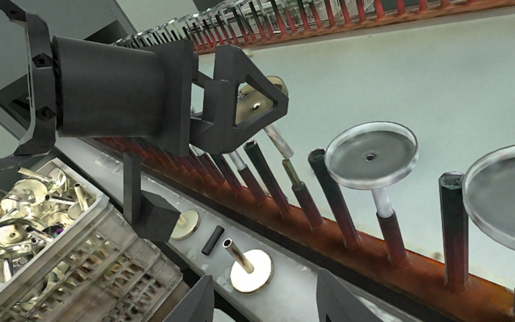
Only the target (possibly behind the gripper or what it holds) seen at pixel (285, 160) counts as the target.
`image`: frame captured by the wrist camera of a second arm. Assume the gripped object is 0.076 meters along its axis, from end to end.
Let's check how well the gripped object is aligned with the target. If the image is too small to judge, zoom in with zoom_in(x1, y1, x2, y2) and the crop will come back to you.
zoom_in(230, 90, 330, 190)
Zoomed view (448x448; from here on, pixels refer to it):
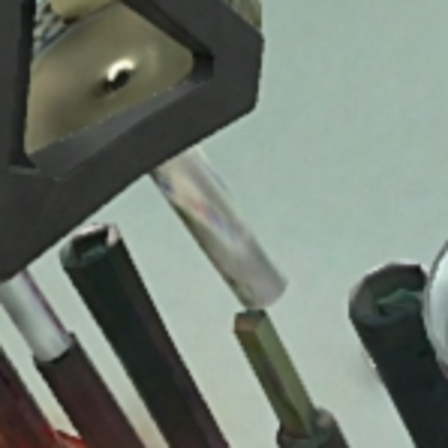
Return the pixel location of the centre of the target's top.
[247, 317]
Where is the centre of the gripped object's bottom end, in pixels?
[263, 289]
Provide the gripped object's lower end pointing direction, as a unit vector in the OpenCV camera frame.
[0.50, 0.62, 0.60]
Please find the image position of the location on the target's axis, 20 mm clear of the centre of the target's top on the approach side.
[215, 254]
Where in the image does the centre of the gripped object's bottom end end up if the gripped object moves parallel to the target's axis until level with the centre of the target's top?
[266, 296]
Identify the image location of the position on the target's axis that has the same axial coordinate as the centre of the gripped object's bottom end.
[244, 310]
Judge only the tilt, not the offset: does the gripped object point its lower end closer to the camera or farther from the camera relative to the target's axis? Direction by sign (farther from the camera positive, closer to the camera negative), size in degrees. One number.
+4
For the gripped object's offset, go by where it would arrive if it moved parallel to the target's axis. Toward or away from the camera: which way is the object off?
Away from the camera
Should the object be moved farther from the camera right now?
No
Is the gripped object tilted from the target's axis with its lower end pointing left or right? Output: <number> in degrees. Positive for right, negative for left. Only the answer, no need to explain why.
+6
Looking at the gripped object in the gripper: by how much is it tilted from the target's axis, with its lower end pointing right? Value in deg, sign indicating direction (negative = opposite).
+6
